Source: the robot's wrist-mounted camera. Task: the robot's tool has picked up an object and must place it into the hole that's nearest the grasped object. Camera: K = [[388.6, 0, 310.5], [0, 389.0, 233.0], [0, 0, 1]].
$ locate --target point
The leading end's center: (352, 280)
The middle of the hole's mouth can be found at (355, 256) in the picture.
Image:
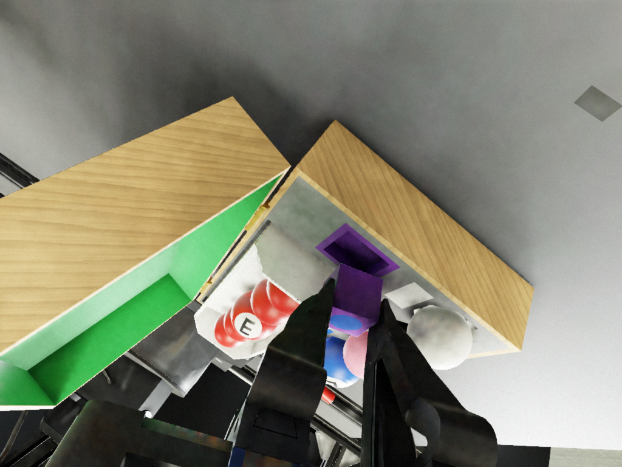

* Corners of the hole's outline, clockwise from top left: (322, 248), (348, 230), (390, 265), (361, 279)
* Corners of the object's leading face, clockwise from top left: (340, 262), (384, 279), (363, 297), (323, 282)
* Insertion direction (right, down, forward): [0.47, -0.69, 0.54]
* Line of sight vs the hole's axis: 56.5°
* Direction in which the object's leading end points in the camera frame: [0.21, -0.78, 0.59]
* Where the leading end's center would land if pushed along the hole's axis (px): (359, 268)
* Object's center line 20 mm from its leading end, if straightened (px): (334, 314)
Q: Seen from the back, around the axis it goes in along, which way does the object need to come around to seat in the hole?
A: Clockwise
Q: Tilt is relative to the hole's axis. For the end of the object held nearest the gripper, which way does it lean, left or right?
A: right
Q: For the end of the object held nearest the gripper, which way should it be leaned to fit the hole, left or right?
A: left
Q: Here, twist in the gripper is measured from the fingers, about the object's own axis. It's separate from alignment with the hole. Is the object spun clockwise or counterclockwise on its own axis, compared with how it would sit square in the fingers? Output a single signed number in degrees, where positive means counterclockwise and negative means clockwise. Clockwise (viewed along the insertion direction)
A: -2.2
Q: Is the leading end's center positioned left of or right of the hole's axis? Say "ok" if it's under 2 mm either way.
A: Right
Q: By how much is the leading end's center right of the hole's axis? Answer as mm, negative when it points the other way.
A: 4.5
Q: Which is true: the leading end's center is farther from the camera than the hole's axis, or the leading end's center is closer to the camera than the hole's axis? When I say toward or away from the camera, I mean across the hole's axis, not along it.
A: Farther
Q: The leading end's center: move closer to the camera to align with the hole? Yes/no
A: Yes
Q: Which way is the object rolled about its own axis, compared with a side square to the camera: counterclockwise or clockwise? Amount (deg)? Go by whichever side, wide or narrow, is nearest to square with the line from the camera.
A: Clockwise, 19.6°
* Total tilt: 16.2°
